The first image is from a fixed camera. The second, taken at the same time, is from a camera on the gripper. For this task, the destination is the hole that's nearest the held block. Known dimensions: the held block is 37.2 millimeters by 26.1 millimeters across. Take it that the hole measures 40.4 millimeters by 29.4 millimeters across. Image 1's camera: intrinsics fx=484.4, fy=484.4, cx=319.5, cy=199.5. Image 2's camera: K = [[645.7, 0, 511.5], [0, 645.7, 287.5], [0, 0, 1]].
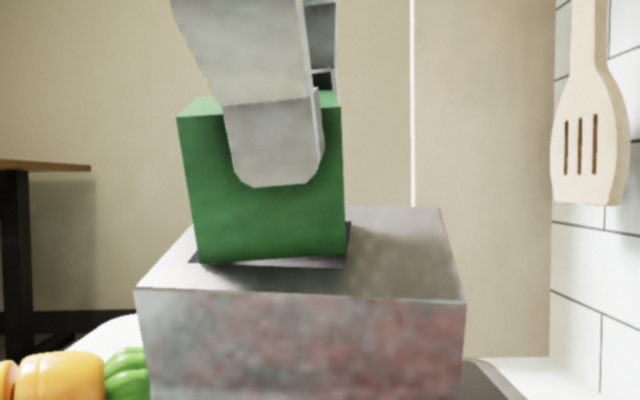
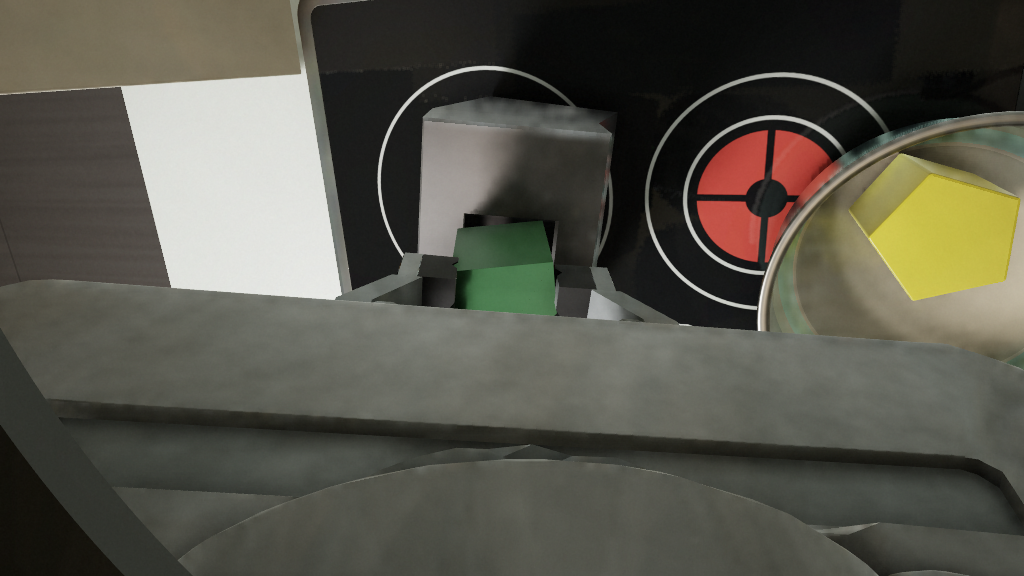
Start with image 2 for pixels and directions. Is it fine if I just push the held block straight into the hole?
No. Roll the held block 10 degrees clockwise, as seen from its rear end. Then slide it straight in.
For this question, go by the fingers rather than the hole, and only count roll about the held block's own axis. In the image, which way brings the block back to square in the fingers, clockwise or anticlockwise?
clockwise
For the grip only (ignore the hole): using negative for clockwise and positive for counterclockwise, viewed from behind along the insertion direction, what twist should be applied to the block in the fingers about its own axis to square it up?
-10°
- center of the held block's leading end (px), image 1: (275, 236)
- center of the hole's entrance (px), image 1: (276, 240)
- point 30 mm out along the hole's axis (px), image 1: (269, 134)
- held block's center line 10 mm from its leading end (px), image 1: (271, 203)
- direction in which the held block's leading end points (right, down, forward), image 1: [0.05, 0.93, 0.37]
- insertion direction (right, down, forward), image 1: [0.03, 0.93, 0.36]
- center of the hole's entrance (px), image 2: (505, 278)
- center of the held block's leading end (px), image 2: (505, 280)
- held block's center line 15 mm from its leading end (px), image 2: (506, 299)
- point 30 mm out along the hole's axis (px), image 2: (506, 315)
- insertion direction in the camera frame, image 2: [-0.01, -0.35, 0.94]
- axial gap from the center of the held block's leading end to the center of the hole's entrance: 1.1 mm
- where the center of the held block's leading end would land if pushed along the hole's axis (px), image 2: (505, 279)
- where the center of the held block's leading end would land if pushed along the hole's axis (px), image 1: (275, 240)
